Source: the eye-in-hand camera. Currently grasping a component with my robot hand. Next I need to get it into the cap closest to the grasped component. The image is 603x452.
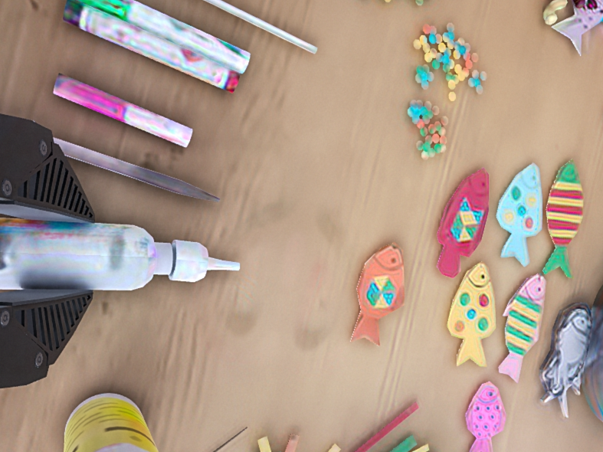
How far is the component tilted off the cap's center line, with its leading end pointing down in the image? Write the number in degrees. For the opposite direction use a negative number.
-4
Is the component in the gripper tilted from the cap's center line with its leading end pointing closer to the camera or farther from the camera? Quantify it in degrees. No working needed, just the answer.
Farther, 1 degree
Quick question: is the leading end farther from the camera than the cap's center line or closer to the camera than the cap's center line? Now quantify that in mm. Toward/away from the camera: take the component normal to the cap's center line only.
Unclear from this view: probably between 1.0 mm closer and 9.0 mm farther. I'd look again from closer, or from another side.
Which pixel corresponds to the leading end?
(169, 258)
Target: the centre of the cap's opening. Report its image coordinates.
(172, 259)
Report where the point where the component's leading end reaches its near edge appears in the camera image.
(172, 259)
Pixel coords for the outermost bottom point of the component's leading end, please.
(168, 274)
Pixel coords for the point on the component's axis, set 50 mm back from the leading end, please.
(60, 255)
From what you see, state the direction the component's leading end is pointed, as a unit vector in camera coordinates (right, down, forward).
[0.94, 0.01, 0.34]
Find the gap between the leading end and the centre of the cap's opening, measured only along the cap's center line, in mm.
1.7 mm
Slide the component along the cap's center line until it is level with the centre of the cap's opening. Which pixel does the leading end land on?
(172, 259)
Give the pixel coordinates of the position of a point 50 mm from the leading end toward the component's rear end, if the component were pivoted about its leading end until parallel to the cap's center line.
(61, 247)
